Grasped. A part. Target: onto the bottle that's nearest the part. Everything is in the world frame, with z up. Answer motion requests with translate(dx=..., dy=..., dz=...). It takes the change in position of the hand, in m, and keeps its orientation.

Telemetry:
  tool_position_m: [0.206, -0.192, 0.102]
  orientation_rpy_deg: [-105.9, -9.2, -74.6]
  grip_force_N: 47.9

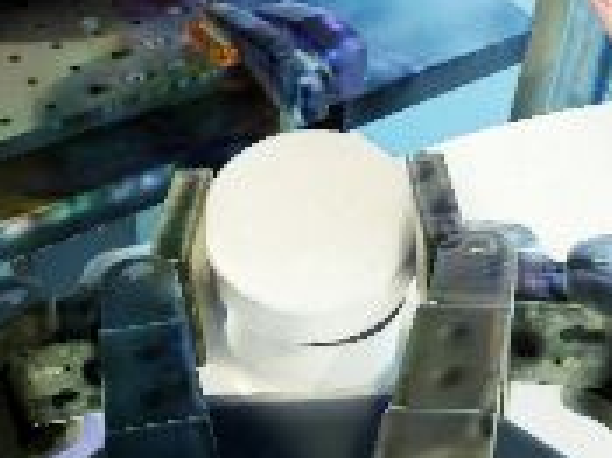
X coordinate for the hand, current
0.206 m

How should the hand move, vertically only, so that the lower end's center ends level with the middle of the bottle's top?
translate(dx=0.000, dy=0.000, dz=-0.008)
